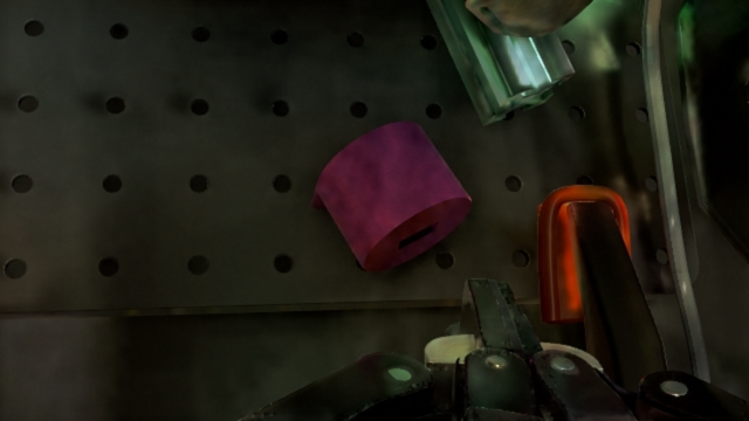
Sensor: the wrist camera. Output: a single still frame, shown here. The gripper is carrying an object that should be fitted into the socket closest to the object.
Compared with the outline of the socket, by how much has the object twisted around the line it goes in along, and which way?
Clockwise, 8°.
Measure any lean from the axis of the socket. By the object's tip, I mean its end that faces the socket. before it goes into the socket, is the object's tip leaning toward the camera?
no
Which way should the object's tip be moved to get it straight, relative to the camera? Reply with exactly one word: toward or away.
toward
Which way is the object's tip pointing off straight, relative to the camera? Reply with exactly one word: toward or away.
away
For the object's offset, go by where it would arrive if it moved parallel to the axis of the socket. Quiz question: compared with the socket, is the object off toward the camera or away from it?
Toward it
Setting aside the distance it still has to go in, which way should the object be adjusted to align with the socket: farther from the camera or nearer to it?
Farther
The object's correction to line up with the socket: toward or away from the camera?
Away
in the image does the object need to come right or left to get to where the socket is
right
